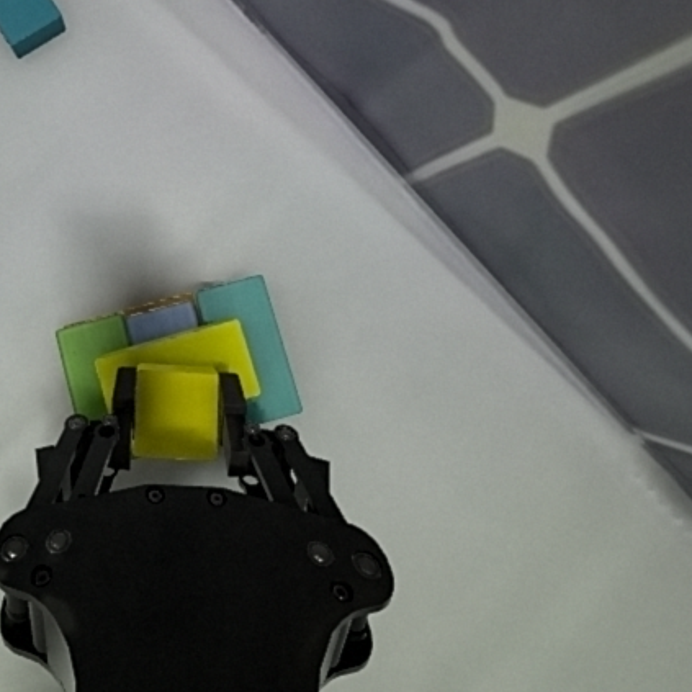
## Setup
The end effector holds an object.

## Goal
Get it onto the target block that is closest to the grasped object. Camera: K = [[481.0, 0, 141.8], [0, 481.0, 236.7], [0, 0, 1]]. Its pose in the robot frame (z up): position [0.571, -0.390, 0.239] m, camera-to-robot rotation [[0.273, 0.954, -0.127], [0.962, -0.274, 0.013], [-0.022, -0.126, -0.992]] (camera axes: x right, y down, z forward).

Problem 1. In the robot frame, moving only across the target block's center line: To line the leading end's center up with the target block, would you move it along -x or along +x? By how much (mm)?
-x, 9 mm
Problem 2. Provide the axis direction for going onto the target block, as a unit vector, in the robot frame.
[0.00, 0.00, -1.00]
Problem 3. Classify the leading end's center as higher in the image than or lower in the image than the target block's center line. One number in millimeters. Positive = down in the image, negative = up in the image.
10
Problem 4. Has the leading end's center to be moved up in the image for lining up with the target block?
yes
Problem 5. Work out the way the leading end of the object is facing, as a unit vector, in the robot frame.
[-0.04, 0.01, -1.00]
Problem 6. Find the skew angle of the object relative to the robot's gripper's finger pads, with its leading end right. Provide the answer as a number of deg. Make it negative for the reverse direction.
0
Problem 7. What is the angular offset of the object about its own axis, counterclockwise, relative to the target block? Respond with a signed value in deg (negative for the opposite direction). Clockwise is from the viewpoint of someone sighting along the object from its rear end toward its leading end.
-19
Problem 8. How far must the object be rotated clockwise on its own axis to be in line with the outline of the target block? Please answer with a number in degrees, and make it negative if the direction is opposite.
-19
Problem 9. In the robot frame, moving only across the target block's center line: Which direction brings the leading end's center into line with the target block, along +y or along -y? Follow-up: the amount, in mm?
+y, 4 mm
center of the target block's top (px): (177, 377)
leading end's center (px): (174, 404)
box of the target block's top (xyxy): [93, 318, 262, 437]
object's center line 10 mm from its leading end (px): (175, 412)
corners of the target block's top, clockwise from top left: (93, 359), (238, 318), (262, 394), (114, 437)
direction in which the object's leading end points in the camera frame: [0.02, 0.09, 1.00]
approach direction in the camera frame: [0.02, 0.13, 0.99]
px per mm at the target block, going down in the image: 2.6
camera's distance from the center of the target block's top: 19.9 cm
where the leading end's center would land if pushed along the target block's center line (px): (174, 403)
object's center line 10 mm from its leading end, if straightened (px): (175, 410)
